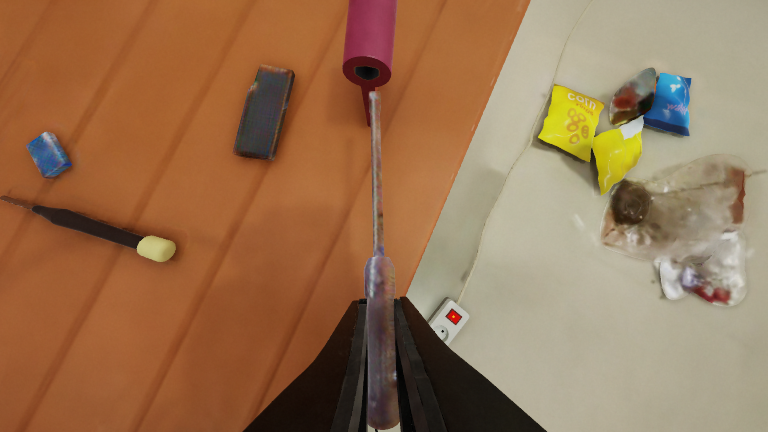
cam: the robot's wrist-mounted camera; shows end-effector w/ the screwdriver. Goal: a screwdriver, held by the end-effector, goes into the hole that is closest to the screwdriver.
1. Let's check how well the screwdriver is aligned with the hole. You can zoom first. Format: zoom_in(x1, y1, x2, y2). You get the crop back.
zoom_in(320, 50, 440, 170)
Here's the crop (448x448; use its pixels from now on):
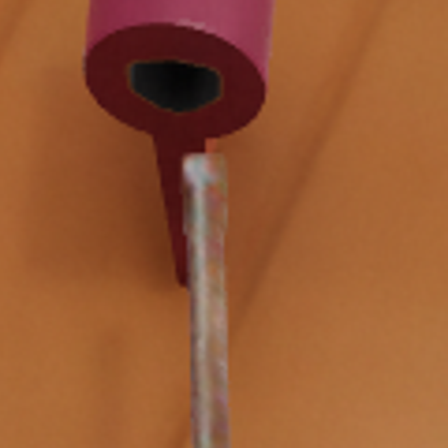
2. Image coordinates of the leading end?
[203, 158]
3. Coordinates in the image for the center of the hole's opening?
[175, 87]
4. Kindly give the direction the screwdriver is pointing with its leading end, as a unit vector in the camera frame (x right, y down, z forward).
[-0.03, -0.97, 0.24]
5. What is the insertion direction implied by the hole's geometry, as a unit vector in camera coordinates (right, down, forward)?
[0.08, -0.99, 0.09]
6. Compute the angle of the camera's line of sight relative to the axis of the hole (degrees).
57
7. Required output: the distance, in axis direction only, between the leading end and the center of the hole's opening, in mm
6.8
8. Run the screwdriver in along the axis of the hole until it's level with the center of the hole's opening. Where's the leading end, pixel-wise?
[208, 105]
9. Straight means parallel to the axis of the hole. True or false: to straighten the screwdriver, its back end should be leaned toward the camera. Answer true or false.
false
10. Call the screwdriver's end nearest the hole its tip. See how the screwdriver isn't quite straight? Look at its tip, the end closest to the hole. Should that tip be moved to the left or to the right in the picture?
Right
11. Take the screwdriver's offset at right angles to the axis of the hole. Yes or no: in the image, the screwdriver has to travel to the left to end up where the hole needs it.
Yes
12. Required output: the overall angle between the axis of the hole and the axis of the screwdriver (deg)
11
